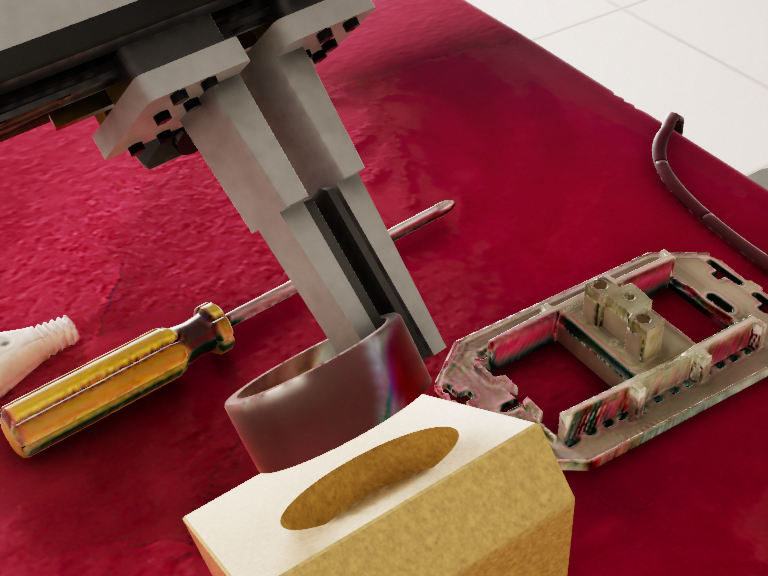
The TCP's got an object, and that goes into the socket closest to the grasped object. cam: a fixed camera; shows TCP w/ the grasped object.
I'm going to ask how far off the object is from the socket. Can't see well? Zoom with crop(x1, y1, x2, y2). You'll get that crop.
crop(220, 216, 580, 576)
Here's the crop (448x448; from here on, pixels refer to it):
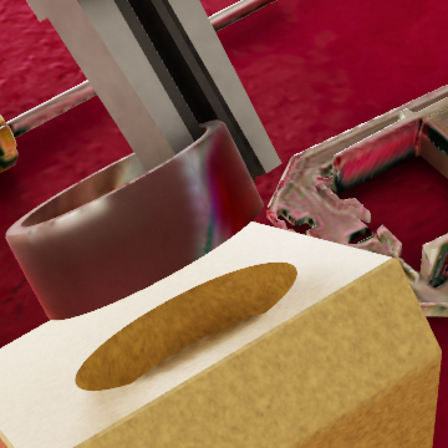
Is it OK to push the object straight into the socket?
No. Swing the object's rear end 3 deg toward the camera, pivoting on its leading end. Shift the object 3 mm away from the camera. Then slide it straight in.
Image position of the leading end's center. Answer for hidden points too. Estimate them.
(155, 258)
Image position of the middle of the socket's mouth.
(185, 323)
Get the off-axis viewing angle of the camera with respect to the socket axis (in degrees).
74
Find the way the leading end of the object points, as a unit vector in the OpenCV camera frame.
[0.45, 0.89, 0.09]
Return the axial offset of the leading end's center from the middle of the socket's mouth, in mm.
14
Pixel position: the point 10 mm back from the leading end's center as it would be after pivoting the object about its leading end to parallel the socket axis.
(131, 210)
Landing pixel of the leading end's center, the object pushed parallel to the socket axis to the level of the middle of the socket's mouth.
(189, 326)
